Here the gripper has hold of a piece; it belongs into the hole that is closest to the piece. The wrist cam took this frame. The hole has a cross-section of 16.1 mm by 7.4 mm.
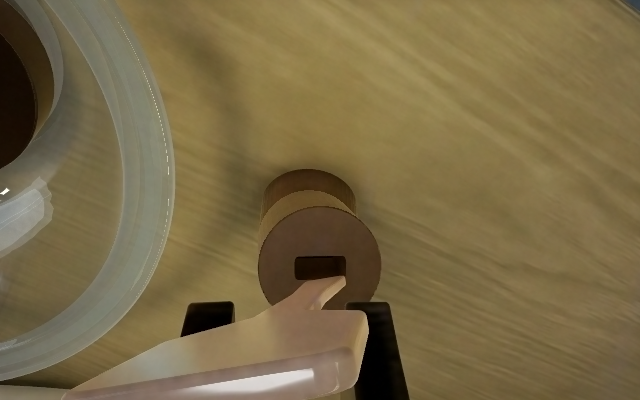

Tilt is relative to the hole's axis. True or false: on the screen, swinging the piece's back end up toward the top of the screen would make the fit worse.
True
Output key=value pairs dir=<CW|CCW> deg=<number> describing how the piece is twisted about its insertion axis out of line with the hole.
dir=CCW deg=9
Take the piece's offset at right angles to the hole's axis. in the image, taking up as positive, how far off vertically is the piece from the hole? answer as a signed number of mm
-0.7 mm
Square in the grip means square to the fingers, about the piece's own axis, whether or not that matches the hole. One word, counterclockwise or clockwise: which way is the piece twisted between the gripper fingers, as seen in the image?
counterclockwise
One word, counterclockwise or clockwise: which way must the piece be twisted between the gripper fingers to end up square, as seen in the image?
clockwise
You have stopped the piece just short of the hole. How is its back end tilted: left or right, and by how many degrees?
Left, 9°
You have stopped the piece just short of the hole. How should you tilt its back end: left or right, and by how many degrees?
Right, 9°
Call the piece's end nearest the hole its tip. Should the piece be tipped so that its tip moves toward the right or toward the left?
Its tip should move toward the left.
